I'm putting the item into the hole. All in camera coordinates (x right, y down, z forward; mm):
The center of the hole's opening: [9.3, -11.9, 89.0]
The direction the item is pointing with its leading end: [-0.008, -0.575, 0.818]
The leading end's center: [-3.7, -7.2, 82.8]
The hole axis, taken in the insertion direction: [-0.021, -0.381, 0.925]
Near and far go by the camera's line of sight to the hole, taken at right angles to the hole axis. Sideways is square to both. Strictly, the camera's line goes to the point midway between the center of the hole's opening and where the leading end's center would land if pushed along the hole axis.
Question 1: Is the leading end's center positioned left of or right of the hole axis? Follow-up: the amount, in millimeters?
left, 13.3 mm
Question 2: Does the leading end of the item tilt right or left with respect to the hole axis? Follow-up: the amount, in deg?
right, 3 degrees
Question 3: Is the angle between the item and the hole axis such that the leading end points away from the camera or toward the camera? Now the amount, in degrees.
toward, 12 degrees
